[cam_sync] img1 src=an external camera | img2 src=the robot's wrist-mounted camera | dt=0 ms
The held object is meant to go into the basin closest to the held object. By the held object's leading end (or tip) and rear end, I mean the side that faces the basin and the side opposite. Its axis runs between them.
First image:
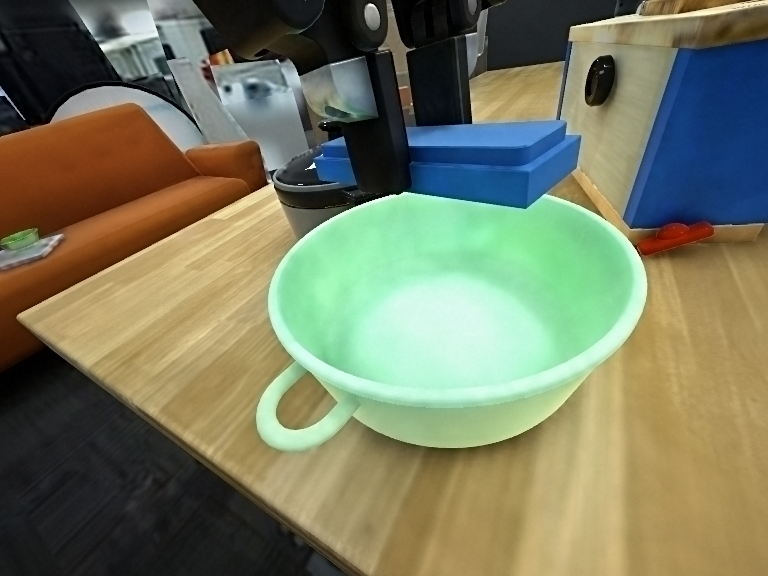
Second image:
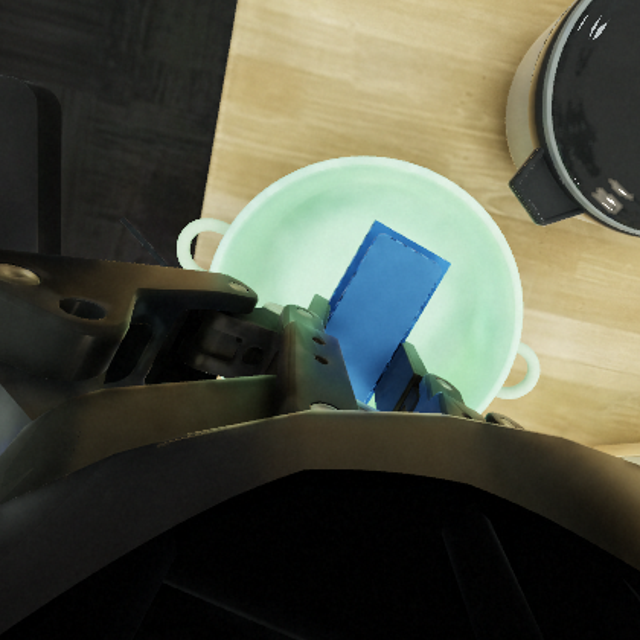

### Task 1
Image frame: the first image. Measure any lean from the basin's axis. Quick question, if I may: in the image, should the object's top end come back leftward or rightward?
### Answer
It should come back 2° rightward.

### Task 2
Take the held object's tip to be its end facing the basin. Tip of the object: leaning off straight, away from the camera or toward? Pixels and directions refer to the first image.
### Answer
Toward

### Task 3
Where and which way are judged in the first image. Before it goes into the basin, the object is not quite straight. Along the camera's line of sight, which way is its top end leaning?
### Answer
Away from the camera

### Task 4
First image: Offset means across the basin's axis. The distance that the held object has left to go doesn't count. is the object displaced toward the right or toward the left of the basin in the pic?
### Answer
toward the left

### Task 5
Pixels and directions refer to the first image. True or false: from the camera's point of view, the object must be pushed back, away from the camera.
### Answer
True

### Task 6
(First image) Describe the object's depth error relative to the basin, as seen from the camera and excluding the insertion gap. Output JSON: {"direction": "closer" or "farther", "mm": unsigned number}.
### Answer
{"direction": "closer", "mm": 5}

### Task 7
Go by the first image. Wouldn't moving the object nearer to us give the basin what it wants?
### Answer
No
